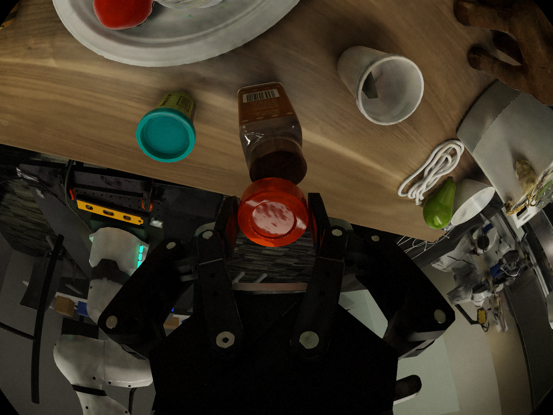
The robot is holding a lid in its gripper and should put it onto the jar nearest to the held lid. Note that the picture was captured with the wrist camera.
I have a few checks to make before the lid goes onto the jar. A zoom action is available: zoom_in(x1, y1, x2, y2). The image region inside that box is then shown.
zoom_in(190, 110, 340, 260)
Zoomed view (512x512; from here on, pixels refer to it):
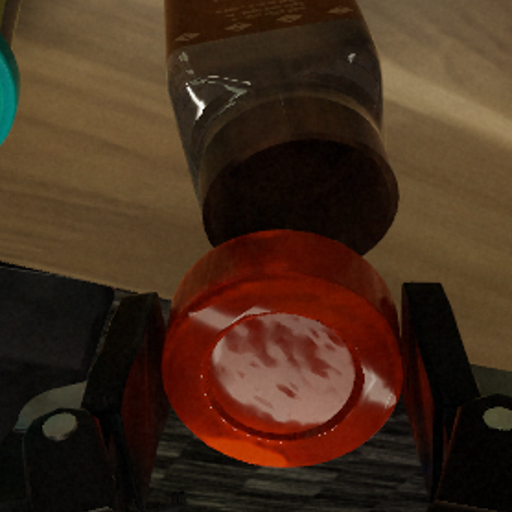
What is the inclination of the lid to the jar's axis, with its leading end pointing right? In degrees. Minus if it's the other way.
6
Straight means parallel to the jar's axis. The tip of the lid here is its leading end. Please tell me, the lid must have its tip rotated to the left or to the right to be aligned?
To the left.
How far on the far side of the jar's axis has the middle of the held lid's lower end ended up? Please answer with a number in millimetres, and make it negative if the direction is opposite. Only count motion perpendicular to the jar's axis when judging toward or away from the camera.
17.8
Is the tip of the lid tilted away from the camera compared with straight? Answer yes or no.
yes
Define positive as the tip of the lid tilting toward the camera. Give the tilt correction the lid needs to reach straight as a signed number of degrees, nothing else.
20
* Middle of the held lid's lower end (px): [283, 332]
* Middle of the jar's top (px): [302, 211]
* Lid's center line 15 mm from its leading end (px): [282, 379]
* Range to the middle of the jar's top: 14.5 cm
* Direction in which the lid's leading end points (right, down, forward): [0.01, -0.54, 0.84]
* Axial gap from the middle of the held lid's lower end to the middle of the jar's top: 13.2 mm
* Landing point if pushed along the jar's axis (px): [274, 281]
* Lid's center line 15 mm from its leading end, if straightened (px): [295, 397]
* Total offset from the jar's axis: 19.5 mm
